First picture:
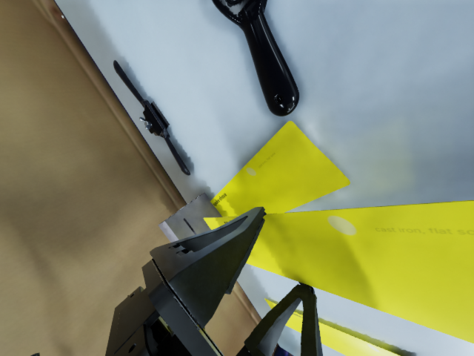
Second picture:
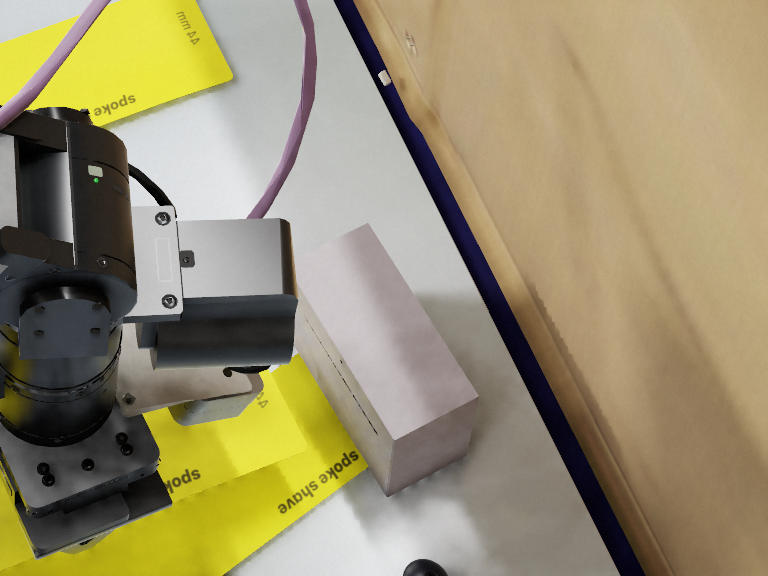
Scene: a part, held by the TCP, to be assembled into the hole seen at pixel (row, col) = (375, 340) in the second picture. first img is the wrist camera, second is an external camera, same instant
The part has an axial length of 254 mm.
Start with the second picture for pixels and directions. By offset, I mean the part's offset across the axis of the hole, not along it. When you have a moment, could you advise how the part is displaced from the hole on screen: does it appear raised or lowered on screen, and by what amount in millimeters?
Raised, 8.5 mm

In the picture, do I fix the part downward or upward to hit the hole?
Fix it downward in the picture.

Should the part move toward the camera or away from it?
toward

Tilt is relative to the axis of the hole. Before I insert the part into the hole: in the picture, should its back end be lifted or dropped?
Dropped

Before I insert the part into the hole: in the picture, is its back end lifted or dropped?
Lifted

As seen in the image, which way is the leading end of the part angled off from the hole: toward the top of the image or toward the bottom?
bottom

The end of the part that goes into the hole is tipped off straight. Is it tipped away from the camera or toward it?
away

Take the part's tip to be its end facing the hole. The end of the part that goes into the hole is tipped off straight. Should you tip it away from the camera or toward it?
toward
